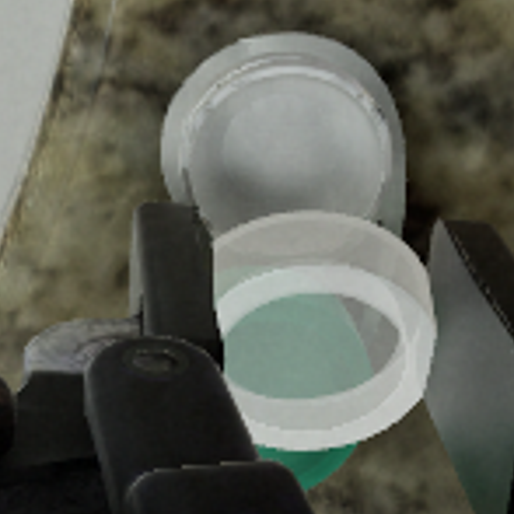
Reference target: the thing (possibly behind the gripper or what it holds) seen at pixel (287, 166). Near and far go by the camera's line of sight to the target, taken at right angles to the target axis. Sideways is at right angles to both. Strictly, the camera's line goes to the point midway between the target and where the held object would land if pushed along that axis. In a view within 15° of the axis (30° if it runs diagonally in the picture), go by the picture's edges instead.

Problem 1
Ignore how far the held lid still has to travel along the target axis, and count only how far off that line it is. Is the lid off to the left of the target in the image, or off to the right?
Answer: It's off to the left.
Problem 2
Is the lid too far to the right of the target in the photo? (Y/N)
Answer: N
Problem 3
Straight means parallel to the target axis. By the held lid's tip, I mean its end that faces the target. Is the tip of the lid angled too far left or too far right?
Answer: Too far right
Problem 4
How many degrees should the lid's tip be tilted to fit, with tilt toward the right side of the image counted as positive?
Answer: -6°
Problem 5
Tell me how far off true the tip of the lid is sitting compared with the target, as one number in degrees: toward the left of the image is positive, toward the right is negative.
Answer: -6°
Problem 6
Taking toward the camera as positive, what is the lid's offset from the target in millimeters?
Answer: -13.7 mm
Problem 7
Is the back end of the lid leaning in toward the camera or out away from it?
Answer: away
